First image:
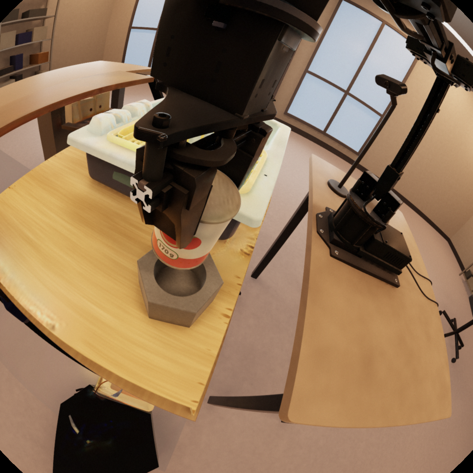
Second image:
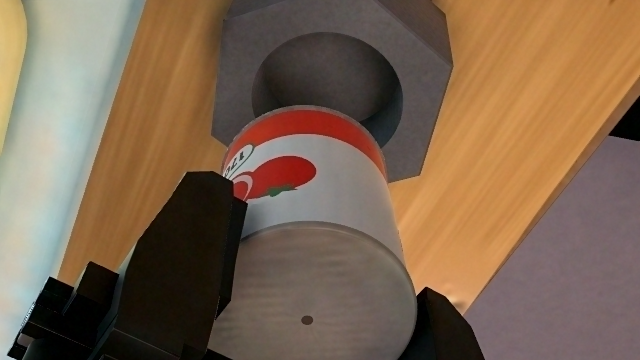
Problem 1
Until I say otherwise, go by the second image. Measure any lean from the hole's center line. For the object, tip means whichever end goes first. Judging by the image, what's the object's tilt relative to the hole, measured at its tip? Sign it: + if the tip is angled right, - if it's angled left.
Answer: -6°

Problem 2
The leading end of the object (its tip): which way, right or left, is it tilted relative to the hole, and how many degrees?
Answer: Left, 6°

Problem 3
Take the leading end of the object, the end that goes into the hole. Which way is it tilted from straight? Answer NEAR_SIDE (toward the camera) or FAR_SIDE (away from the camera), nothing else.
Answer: FAR_SIDE

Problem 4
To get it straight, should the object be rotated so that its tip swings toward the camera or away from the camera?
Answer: Toward the camera

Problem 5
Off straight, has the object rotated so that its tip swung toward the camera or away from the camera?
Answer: Away from the camera

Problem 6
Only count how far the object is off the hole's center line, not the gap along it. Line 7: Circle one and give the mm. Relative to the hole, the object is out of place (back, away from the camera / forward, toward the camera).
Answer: Back, away from the camera, 5 mm

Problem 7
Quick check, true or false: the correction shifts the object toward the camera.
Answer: True

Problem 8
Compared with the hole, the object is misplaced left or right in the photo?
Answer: Left
